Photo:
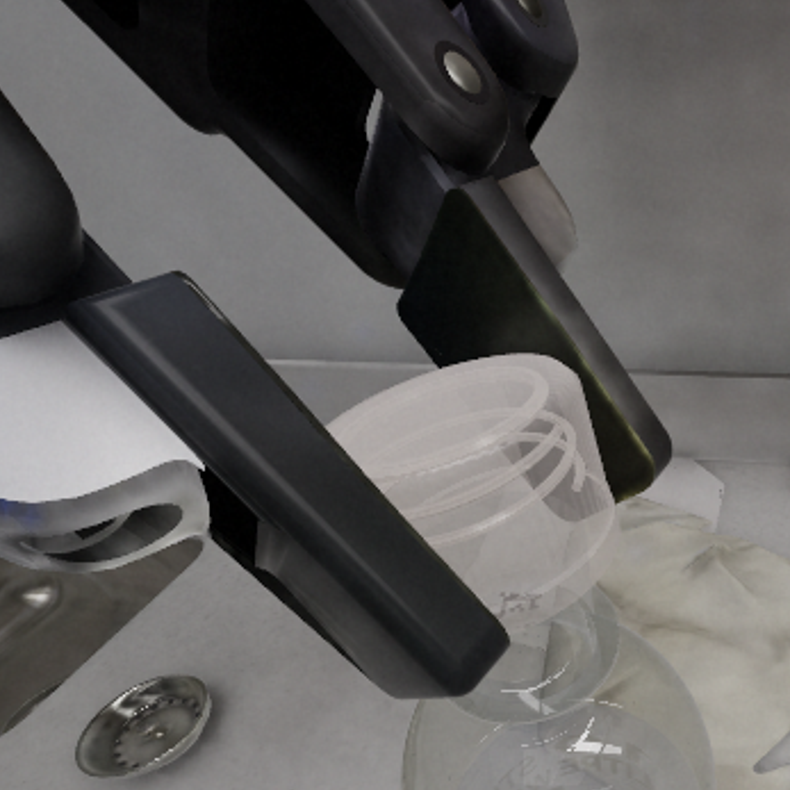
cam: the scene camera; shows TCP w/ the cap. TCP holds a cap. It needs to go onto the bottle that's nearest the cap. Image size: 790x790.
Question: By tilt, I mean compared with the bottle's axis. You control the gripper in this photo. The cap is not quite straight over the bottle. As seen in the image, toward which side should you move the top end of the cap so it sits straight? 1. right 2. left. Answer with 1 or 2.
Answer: 1
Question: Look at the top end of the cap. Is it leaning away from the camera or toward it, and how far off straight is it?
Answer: Away from the camera, 7 degrees
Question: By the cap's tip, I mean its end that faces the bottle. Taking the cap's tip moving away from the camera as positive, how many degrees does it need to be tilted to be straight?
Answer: 7°
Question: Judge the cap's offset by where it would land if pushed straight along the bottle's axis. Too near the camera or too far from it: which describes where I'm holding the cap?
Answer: Too near the camera.
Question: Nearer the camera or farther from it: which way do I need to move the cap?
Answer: Farther from it.
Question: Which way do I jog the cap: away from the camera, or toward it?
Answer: away
